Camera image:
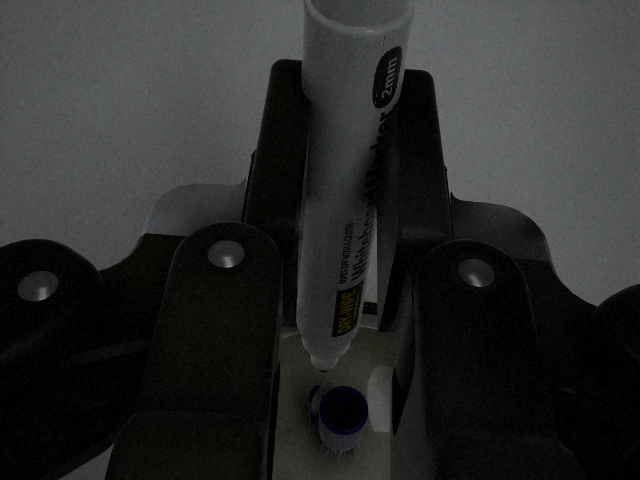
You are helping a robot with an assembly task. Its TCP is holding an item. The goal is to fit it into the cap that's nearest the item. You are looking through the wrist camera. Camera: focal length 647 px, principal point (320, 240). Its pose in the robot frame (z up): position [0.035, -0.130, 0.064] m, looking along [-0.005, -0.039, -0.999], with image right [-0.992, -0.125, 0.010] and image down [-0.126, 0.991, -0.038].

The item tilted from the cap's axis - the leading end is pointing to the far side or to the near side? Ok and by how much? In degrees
near side, 4°
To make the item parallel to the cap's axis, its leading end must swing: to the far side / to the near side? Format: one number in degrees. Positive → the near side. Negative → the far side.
-4
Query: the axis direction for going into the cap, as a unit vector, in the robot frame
[-0.05, 0.48, -0.87]
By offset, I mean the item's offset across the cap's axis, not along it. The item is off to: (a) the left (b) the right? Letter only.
a
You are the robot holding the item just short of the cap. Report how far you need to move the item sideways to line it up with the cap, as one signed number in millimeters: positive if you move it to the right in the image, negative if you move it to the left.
+7.4 mm
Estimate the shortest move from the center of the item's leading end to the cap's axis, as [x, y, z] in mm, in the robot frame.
[-7.4, 0.0, 0.4]
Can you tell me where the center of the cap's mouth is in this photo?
(343, 409)
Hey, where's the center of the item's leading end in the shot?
(323, 369)
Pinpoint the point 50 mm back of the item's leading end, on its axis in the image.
(333, 270)
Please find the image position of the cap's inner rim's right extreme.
(364, 412)
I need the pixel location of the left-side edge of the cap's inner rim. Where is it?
(323, 406)
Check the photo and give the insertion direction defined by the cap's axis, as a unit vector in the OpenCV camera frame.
[-0.02, 0.52, 0.85]
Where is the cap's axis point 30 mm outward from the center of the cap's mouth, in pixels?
(349, 377)
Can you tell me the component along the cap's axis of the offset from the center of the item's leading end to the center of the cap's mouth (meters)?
0.0335 m
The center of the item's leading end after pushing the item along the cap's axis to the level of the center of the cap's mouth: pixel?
(320, 406)
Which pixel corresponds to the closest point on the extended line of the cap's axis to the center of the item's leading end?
(350, 373)
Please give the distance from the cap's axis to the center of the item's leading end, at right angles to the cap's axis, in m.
0.0074 m
